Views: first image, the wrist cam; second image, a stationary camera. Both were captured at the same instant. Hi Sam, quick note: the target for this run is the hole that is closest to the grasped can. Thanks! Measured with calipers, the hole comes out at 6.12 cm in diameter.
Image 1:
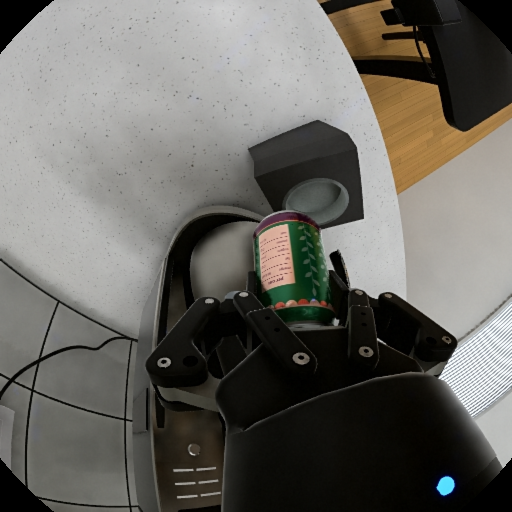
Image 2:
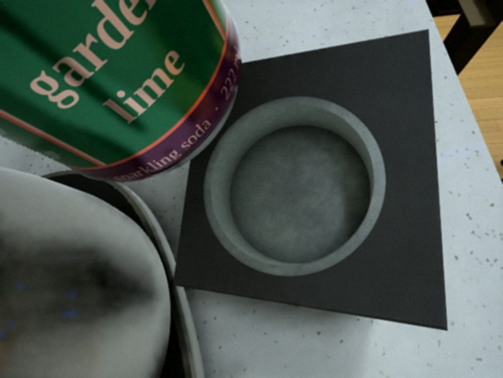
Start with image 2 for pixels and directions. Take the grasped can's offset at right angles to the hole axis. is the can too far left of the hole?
yes
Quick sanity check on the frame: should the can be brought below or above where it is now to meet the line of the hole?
Below
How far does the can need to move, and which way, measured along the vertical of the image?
18.4 mm toward the bottom
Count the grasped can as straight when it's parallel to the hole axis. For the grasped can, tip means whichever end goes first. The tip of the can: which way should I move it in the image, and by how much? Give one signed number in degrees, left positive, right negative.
-2°
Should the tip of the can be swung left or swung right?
It should be swung right.
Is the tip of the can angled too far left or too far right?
Too far left
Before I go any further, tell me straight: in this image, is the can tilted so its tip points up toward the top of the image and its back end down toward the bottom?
No
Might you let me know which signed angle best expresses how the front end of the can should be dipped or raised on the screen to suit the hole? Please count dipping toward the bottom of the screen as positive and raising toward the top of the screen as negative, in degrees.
-5°
